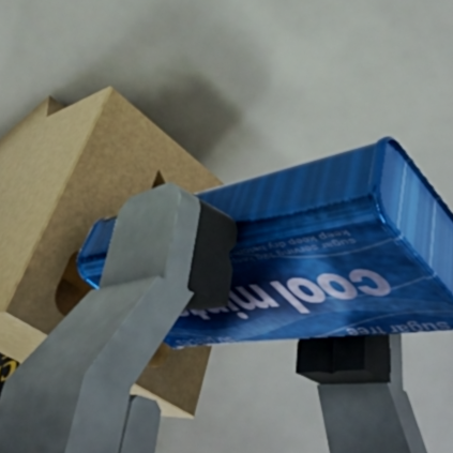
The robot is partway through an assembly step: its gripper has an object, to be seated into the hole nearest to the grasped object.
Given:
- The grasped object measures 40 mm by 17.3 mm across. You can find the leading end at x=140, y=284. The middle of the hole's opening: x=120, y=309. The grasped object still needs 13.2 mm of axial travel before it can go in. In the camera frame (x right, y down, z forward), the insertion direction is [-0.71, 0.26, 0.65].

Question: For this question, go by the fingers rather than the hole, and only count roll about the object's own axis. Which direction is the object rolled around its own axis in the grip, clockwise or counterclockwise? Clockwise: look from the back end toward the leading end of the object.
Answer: clockwise
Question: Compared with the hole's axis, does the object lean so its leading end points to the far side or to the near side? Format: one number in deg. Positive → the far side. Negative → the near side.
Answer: -1
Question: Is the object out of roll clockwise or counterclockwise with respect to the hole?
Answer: clockwise
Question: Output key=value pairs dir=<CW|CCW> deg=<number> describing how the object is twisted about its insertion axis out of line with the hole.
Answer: dir=CW deg=5
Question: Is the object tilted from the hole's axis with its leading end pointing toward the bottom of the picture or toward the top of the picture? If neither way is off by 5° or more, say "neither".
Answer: neither
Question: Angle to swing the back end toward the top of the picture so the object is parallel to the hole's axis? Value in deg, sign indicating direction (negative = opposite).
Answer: -1
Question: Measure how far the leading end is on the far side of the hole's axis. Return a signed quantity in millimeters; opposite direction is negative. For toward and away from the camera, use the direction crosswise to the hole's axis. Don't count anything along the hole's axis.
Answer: -3.6
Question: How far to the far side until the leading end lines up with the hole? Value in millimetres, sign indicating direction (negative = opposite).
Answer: 3.6
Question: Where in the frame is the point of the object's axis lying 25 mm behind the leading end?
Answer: x=212, y=272
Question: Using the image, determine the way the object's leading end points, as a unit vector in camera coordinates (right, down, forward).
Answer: [-0.72, 0.28, 0.64]
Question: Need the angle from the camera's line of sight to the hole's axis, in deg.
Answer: 38°
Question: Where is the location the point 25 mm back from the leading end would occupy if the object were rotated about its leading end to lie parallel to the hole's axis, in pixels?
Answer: x=212, y=275
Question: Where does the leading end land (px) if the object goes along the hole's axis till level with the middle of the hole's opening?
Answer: x=108, y=288
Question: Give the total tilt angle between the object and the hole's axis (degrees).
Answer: 1°
